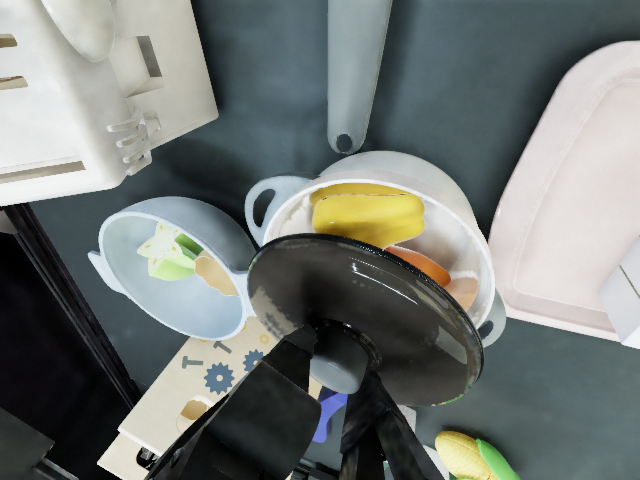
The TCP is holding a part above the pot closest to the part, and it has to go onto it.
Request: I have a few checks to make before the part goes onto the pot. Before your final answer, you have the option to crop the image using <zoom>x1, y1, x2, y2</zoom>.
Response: <zoom>130, 40, 520, 430</zoom>
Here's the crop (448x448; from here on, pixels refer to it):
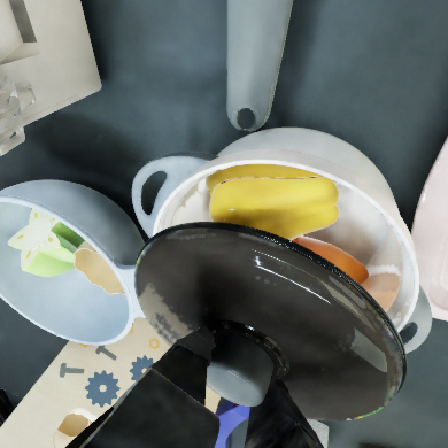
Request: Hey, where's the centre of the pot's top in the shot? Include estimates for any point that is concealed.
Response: (270, 281)
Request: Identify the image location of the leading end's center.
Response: (254, 326)
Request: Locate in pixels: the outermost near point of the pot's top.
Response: (307, 165)
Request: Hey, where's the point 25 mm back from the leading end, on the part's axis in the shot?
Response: (230, 380)
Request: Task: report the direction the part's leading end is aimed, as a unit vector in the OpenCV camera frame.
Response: [0.43, -0.62, 0.65]
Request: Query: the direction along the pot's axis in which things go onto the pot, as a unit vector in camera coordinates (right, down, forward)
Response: [0.32, -0.56, 0.76]
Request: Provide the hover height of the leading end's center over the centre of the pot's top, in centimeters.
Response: 1.98 cm
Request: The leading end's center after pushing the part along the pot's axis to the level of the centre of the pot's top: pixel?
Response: (265, 293)
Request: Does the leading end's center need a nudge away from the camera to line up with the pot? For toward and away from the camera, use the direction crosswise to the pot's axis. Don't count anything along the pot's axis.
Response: No
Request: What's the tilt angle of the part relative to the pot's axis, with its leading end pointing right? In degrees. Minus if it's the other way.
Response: 6.2
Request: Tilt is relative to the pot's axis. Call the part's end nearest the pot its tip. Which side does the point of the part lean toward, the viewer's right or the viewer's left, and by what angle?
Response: The viewer's right, 6.2°
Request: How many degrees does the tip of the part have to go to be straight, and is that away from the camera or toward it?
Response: 7.5°, away from the camera
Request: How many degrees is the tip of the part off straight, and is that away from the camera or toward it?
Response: 7.5°, toward the camera
